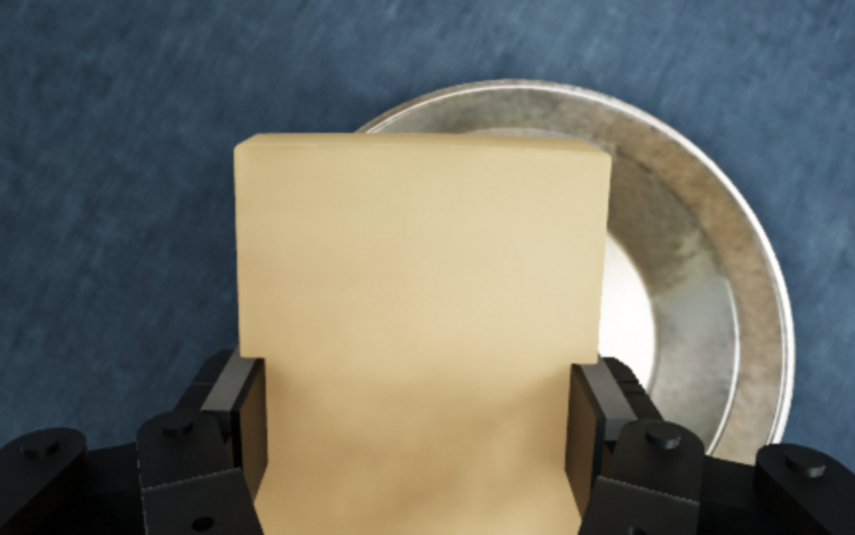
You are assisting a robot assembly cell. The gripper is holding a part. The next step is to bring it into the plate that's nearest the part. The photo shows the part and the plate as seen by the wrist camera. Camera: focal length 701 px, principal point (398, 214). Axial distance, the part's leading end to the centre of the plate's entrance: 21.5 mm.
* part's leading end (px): (416, 361)
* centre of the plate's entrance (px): (517, 348)
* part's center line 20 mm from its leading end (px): (416, 402)
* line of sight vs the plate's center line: 12 deg
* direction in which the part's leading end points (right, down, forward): [0.03, -0.20, 0.98]
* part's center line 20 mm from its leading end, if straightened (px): (415, 381)
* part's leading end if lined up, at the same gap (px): (529, 365)
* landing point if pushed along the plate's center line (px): (418, 344)
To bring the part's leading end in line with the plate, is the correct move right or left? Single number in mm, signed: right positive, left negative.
+25
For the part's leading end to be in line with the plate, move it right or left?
right
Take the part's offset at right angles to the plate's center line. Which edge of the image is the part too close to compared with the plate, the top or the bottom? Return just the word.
top
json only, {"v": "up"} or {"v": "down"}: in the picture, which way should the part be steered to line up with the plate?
{"v": "down"}
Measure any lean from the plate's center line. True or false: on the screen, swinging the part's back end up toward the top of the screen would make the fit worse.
False
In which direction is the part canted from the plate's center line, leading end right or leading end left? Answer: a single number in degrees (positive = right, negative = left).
-1
